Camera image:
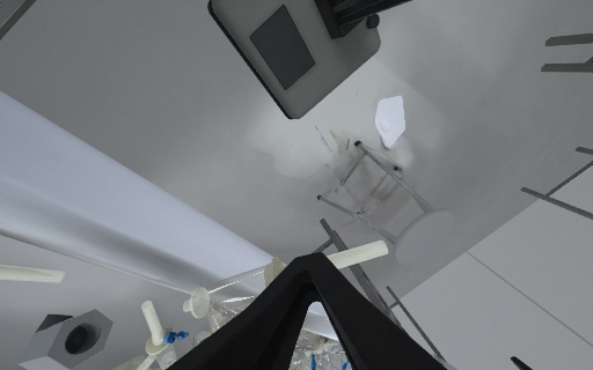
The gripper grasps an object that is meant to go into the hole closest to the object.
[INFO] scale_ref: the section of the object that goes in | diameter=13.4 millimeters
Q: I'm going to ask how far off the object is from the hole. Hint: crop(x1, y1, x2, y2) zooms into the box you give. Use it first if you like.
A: crop(60, 60, 370, 370)
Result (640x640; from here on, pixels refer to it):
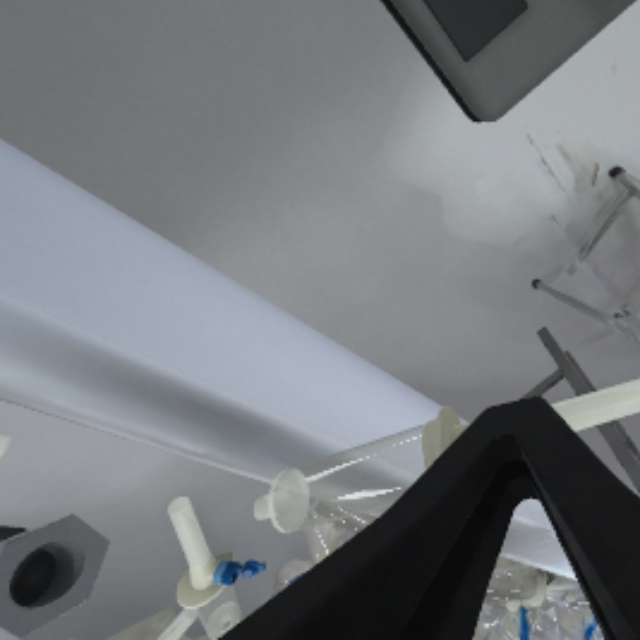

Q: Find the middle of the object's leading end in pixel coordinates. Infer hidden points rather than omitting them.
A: (261, 508)

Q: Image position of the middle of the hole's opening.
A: (49, 572)

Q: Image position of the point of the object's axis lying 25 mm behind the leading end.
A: (360, 478)

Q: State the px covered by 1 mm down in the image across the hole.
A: 4.4

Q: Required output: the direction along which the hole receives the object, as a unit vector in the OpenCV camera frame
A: [-0.87, 0.40, 0.30]

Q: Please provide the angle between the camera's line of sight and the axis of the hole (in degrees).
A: 21

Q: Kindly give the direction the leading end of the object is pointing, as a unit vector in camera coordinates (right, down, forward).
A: [-0.94, 0.32, 0.08]

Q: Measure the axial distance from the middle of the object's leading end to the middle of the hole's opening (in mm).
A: 75.4

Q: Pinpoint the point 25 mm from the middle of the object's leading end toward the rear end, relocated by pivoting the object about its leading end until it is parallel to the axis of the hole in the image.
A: (342, 484)

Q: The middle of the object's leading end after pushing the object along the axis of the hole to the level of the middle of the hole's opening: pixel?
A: (80, 562)

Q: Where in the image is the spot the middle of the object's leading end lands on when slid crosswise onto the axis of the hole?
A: (234, 517)

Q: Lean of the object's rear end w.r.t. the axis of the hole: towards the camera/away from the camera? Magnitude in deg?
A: 14° away

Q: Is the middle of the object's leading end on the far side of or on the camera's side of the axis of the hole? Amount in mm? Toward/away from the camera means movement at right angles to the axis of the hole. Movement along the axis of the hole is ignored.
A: 6.4 mm to the far side
